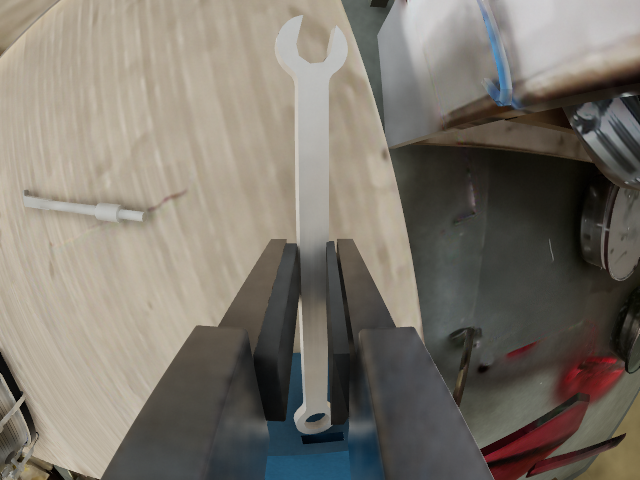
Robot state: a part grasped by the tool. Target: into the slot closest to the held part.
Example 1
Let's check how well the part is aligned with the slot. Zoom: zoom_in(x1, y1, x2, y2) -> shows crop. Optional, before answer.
zoom_in(230, 300, 410, 480)
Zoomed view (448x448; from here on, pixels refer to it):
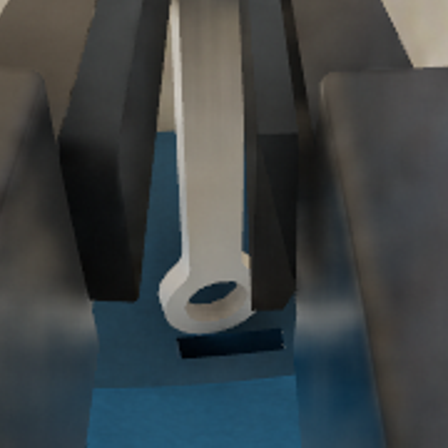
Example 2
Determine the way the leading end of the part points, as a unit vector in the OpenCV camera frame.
[0.01, 0.96, 0.27]
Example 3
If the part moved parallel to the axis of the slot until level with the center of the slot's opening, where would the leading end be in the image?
(214, 328)
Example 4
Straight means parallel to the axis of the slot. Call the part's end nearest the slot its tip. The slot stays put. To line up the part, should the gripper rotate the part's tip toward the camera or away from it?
Rotate the tip 4° toward the camera.
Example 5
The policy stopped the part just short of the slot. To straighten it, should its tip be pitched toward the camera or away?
Its tip should be pitched toward the camera.
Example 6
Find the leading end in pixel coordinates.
(213, 323)
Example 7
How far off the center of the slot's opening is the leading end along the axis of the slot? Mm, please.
1.4 mm
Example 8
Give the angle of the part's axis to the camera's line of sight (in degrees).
37 degrees
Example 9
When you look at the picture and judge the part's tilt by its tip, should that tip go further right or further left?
The tip should go further right.
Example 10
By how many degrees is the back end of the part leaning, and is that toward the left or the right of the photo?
5°, toward the right.
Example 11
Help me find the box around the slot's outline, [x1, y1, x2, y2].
[175, 327, 284, 359]
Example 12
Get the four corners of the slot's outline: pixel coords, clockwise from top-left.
(176, 337), (281, 327), (284, 349), (175, 359)
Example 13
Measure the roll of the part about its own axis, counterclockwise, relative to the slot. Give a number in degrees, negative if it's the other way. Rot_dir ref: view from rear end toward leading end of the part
15
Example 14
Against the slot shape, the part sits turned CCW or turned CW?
CCW
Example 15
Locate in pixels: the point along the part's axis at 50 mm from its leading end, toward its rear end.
(206, 44)
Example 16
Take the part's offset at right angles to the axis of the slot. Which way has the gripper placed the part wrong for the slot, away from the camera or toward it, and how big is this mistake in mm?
Away from the camera, 3.6 mm.
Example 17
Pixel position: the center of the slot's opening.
(229, 344)
